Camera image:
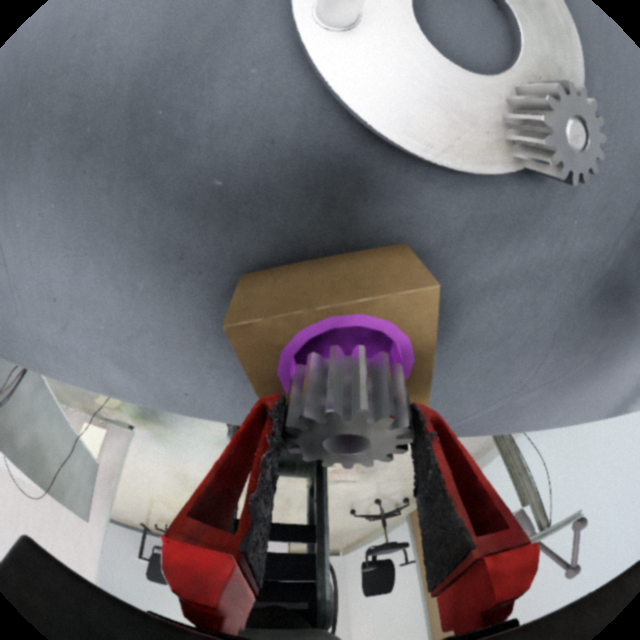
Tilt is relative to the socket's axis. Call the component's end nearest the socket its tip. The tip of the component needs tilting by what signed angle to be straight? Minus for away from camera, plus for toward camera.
-3°

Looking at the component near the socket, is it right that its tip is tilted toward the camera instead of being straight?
Yes

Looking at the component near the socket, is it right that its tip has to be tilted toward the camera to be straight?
No

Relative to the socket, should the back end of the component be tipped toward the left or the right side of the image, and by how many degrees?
Toward the right side, 8 degrees
